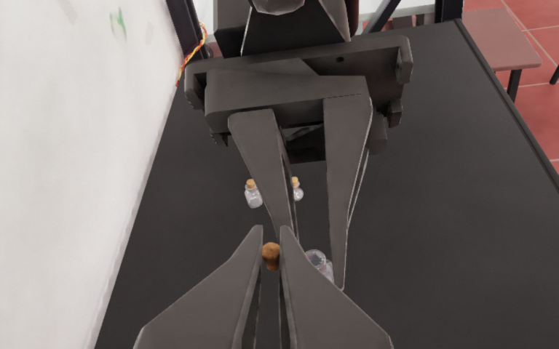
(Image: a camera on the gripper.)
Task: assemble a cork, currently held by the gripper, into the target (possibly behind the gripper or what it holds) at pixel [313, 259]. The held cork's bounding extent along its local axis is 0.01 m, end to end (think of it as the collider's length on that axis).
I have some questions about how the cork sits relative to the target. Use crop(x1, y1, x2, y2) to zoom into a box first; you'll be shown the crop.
crop(190, 189, 350, 349)
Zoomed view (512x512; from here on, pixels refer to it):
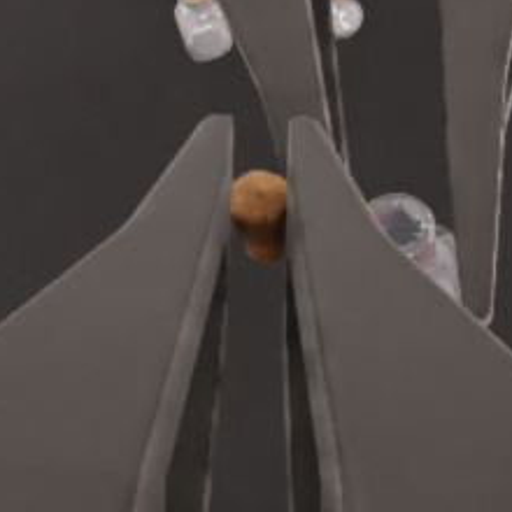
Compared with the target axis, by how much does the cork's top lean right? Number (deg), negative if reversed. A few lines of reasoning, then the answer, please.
Lower end at (270, 246)
10 mm back along its center line: (256, 194)
If it were straight, that would be at (255, 194)
The difference has a component of 0.5 px right
At about 8.84 px/mm, that's 0.5 / 8.84 = 0.1 mm
Its top leans asin(0.1 / 10) = 1° that way, so its lower end points left
=> 1
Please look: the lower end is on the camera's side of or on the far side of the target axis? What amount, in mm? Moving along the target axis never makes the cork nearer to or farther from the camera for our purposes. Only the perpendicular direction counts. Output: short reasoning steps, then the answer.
Lower end at (270, 246), target at (394, 224)
Gap along the axis ≈ 11.6 mm
Pushed straight in, it lands at (285, 302)
Its miss has a component of 51.4 px towards the camera
Scale that way ≈ 6.65 px/mm
Offset = 51.4 / 6.65 = 7.7 mm
=> Camera's side, 7.7 mm
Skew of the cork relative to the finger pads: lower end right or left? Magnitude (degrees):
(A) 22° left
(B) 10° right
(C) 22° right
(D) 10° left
B
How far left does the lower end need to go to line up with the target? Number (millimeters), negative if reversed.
-15.4
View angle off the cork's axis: 37°
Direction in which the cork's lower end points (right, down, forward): [0.15, 0.73, 0.67]
